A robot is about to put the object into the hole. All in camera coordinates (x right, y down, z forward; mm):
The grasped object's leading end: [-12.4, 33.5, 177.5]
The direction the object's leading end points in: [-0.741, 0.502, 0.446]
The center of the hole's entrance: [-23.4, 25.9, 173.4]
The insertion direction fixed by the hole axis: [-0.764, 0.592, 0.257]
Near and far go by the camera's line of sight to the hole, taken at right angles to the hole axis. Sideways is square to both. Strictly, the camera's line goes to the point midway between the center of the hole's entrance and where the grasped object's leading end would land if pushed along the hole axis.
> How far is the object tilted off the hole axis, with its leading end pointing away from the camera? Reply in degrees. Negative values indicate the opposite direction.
+11
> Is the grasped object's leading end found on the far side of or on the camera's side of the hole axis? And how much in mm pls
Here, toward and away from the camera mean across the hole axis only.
Far side, 5.9 mm
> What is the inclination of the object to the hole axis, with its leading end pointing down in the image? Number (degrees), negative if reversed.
-4
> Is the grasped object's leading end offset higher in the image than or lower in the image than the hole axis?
Lower
